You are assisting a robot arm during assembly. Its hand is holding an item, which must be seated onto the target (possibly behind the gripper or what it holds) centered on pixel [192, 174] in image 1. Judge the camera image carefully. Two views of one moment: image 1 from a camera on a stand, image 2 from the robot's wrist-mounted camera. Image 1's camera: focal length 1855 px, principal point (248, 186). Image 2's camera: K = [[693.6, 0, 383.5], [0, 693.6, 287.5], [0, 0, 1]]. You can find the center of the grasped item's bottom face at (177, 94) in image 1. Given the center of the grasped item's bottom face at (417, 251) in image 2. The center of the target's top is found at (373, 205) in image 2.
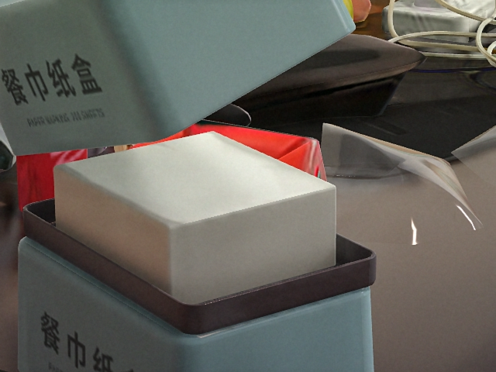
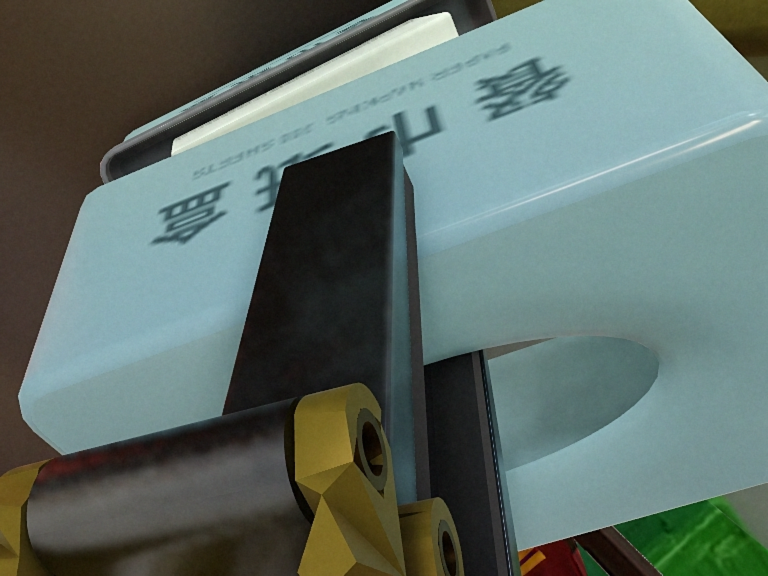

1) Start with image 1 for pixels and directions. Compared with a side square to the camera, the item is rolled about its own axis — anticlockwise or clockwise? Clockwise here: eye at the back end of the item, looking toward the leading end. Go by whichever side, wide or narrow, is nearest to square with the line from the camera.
anticlockwise
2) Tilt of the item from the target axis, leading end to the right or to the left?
right
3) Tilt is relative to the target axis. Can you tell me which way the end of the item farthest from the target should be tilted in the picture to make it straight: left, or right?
Right
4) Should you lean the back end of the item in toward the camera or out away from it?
toward
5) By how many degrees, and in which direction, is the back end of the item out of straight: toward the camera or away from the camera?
7°, away from the camera
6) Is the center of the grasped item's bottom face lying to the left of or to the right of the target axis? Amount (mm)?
left, 6 mm
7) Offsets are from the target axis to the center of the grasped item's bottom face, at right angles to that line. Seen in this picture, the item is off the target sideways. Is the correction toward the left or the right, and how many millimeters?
Toward the right, 6 mm
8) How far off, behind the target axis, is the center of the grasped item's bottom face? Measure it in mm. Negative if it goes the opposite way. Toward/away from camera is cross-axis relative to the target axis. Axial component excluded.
-4
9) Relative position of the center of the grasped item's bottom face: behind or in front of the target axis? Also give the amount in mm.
in front, 4 mm
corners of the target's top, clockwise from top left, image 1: (51, 164), (213, 129), (338, 184), (167, 227)
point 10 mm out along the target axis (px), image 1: (192, 154)
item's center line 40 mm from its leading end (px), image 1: (140, 14)
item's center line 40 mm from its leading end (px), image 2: (436, 346)
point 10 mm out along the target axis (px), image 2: (380, 211)
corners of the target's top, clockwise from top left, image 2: (168, 152), (450, 9), (542, 249), (303, 383)
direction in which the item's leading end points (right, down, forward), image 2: [-0.08, -0.64, 0.76]
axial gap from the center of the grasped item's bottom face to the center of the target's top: 40 mm
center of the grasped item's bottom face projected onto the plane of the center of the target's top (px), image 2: (381, 223)
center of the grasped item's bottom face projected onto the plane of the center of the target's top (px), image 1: (179, 177)
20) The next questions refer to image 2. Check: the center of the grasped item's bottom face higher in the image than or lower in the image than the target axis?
lower
